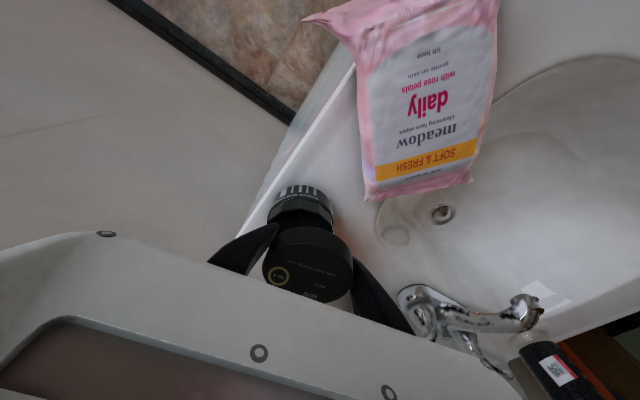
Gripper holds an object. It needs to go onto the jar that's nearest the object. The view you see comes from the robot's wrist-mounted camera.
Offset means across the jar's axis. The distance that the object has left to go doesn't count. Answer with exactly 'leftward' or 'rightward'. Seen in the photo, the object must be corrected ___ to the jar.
leftward

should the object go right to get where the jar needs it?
no

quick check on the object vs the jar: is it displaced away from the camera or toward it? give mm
away from the camera, 4.9 mm

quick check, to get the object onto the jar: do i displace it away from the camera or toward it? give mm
toward the camera, 4.9 mm

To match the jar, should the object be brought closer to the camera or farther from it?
Closer

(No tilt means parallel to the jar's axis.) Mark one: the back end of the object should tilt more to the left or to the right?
right
